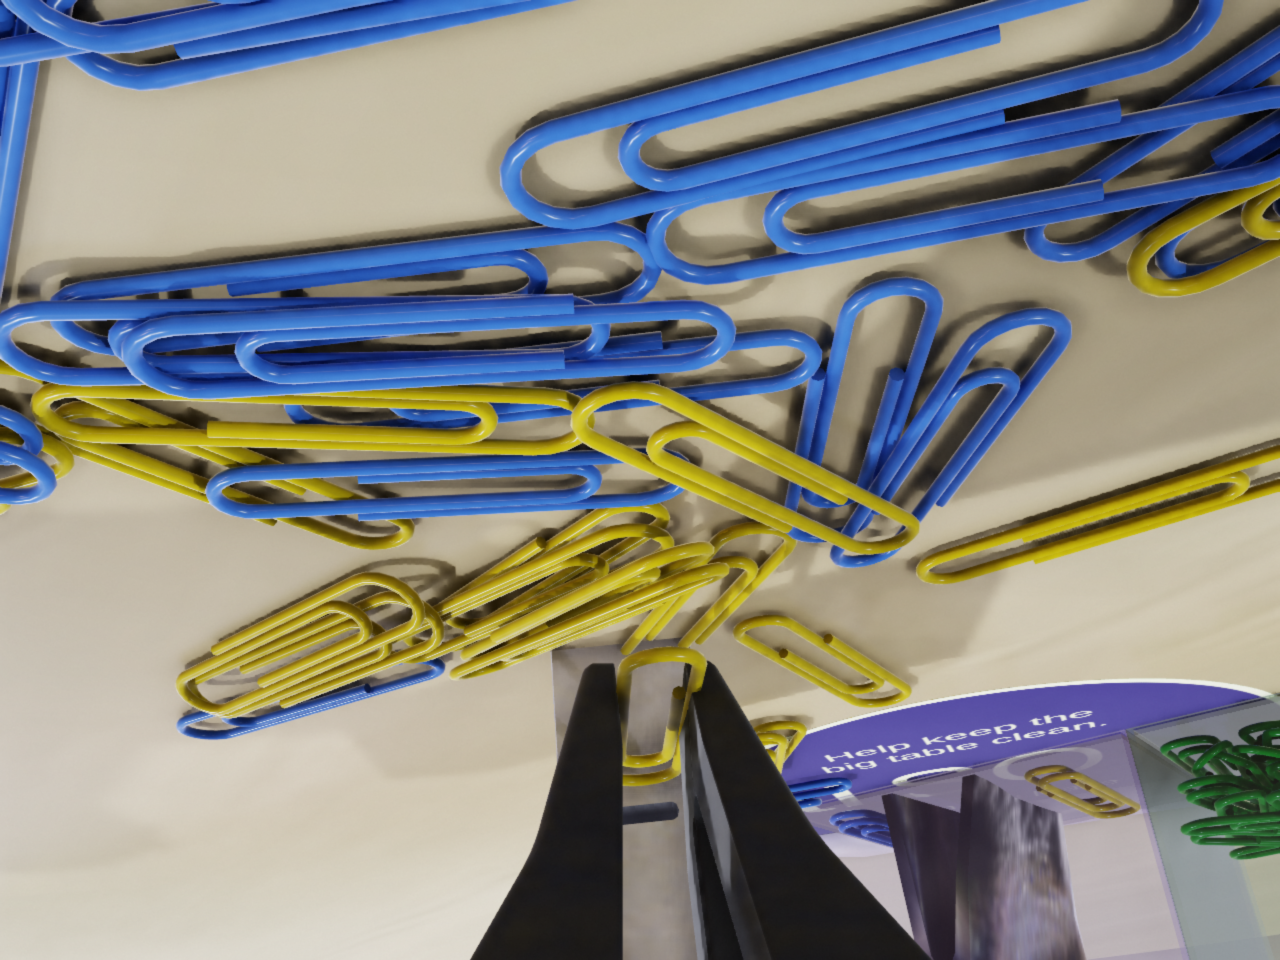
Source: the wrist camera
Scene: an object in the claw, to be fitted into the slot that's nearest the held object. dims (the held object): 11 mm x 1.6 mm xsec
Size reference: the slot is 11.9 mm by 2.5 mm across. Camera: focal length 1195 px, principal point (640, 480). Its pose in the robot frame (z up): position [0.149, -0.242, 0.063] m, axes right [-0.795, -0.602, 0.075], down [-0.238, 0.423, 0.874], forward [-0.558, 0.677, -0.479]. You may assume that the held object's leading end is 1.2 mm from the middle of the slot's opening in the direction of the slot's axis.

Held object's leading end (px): (640, 781)
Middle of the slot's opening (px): (635, 814)
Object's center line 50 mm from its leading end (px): (656, 653)
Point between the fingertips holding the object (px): (647, 695)
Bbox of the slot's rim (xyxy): [592, 802, 679, 826]
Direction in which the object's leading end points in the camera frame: [-0.03, 0.48, 0.88]
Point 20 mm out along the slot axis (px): (626, 776)
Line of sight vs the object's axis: 15°
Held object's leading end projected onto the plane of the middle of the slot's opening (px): (641, 783)
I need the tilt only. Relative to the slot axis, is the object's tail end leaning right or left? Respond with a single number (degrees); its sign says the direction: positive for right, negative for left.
5
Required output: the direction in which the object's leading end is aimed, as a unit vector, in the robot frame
[-0.58, 0.82, 0.00]
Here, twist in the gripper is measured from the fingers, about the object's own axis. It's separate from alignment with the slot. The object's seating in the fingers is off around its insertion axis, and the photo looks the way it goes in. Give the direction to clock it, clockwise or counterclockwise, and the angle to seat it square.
clockwise, 2°
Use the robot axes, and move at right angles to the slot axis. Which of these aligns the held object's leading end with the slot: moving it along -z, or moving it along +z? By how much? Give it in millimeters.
+z, 4 mm
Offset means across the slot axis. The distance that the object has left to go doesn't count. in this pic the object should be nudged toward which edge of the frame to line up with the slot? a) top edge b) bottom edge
b
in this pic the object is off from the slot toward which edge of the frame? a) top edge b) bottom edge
a
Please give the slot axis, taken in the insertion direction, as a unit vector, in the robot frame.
[-0.64, 0.76, 0.00]
